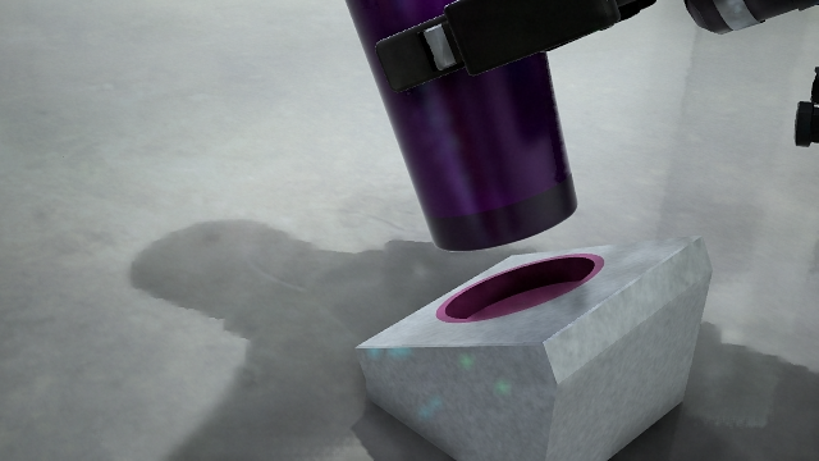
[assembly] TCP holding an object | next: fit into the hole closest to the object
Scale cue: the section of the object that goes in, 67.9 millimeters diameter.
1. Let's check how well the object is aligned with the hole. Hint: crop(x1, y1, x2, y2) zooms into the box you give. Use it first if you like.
crop(370, 0, 720, 350)
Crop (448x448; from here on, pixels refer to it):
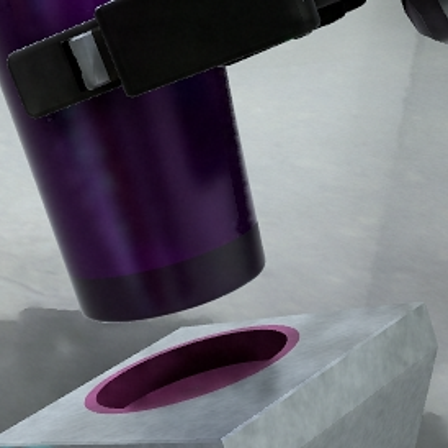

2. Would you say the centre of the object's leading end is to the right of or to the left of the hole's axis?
right

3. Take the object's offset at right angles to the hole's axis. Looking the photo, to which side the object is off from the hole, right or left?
Right

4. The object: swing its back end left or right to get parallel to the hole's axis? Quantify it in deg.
left, 3.0°

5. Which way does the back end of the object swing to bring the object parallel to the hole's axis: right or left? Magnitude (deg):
left, 3.0°

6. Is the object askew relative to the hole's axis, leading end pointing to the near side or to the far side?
far side

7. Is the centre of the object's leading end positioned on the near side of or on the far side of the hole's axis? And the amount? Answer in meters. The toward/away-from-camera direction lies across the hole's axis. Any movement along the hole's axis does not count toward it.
Can't tell exactly from this view: probably between 0.004 m to the near side and 0.006 m to the far side. A closer look or another angle would help.

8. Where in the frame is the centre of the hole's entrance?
(190, 367)

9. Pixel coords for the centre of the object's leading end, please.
(173, 289)

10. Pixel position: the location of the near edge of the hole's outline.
(198, 392)

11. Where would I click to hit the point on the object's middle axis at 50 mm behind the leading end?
(135, 152)

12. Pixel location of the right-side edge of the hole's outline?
(286, 335)

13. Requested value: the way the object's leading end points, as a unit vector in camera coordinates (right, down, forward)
[0.28, 0.93, 0.23]

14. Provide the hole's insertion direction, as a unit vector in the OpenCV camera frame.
[0.33, 0.93, 0.16]

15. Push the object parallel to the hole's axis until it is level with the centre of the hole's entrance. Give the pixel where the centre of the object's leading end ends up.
(198, 364)

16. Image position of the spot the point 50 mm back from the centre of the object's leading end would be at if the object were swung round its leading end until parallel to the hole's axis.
(128, 154)

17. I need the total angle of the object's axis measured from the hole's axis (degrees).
4.7°
